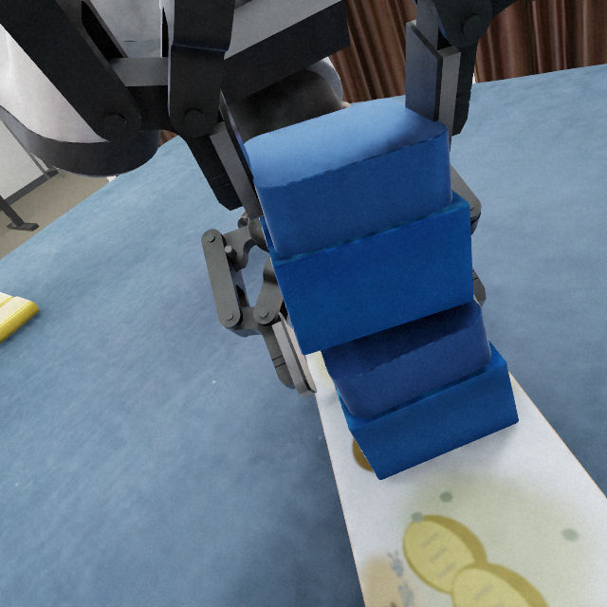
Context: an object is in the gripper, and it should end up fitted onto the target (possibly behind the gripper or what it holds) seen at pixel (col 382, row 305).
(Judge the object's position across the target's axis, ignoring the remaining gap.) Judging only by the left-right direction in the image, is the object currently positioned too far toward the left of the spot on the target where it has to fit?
Yes
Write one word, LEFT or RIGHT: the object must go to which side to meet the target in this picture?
RIGHT
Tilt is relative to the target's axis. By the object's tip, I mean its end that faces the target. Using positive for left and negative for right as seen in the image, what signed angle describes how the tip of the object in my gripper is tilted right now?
9°
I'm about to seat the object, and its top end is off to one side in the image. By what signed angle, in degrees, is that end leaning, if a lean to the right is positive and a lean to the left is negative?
9°
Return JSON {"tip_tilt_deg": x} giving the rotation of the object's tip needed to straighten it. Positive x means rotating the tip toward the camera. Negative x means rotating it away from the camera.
{"tip_tilt_deg": -2}
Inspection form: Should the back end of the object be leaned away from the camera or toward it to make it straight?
The back end should be leaned 2° toward the camera.
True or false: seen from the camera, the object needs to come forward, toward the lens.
True
